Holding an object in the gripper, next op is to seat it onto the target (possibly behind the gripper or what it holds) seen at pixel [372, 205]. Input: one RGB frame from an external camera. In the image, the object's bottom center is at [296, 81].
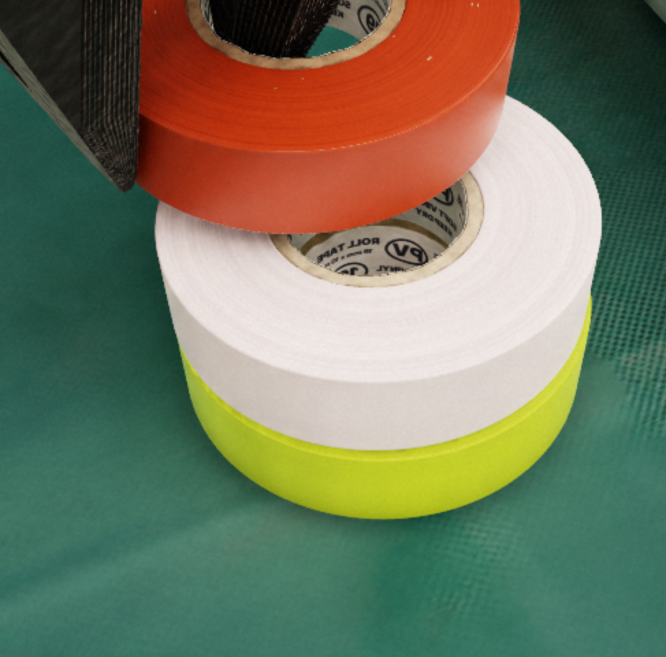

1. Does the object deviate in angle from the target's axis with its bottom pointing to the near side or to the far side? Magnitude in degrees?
far side, 4°
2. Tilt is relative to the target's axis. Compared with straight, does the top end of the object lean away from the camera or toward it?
toward
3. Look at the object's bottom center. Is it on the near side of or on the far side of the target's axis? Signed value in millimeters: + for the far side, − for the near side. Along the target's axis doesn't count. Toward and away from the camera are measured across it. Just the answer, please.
27
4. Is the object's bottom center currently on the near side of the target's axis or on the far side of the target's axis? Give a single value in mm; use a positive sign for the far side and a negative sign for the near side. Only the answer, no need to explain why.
27
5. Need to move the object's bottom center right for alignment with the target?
yes
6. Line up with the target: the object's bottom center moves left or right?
right
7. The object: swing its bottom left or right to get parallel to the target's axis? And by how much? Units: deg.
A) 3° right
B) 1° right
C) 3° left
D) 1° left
A
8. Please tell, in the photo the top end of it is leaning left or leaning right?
right
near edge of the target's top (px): [385, 382]
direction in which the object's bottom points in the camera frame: [0.06, 0.60, 0.80]
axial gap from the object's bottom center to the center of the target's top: 7 mm
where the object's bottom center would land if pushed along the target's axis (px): [298, 110]
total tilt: 5°
